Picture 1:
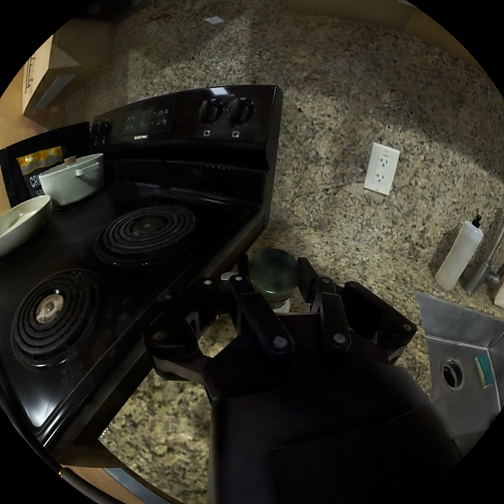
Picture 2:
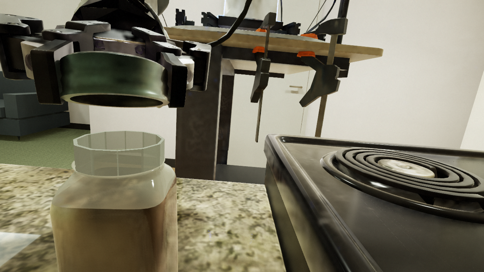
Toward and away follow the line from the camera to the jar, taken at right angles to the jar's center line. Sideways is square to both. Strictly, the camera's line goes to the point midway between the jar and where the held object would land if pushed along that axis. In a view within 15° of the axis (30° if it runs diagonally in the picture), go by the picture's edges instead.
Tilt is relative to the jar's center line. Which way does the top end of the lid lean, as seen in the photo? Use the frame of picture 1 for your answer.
Right
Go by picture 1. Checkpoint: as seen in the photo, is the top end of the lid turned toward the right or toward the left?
right
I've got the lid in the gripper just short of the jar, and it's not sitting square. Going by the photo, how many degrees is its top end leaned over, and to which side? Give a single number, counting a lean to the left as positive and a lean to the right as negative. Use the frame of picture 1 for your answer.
-4°
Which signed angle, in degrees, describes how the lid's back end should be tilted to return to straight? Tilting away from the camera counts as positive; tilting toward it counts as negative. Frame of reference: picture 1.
+14°
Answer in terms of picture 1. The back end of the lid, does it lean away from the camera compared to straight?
No
